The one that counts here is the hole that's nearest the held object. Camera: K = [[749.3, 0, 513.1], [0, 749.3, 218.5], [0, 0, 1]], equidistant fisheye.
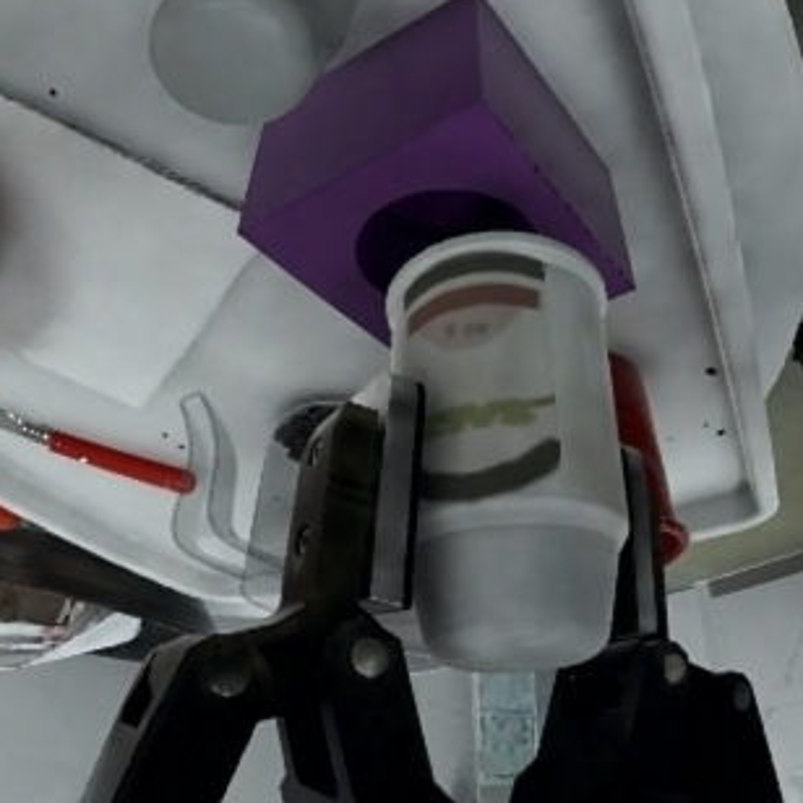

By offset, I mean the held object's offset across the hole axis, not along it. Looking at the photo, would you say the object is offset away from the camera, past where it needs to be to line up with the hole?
No
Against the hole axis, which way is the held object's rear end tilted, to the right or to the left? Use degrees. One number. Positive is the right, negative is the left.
-1
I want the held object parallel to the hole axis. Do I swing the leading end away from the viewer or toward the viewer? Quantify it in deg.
Toward, 1 degree
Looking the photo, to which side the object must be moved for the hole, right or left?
Left
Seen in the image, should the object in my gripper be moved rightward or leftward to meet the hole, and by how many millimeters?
Leftward, 10.3 mm
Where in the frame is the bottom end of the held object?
[496, 302]
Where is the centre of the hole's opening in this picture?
[447, 255]
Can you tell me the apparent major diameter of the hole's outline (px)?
185 px
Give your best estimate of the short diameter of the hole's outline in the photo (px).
120 px
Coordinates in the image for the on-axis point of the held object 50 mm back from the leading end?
[510, 540]
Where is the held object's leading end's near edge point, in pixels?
[496, 228]
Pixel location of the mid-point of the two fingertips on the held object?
[493, 423]
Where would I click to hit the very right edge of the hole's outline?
[540, 251]
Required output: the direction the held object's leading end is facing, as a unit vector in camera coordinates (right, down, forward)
[-0.06, -0.72, 0.69]
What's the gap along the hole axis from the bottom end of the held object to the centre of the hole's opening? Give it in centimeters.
2.79 cm
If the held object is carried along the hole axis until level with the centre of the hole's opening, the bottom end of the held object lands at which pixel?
[489, 203]
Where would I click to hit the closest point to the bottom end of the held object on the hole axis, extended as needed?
[449, 352]
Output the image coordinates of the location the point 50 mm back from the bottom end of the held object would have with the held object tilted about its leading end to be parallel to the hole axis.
[513, 541]
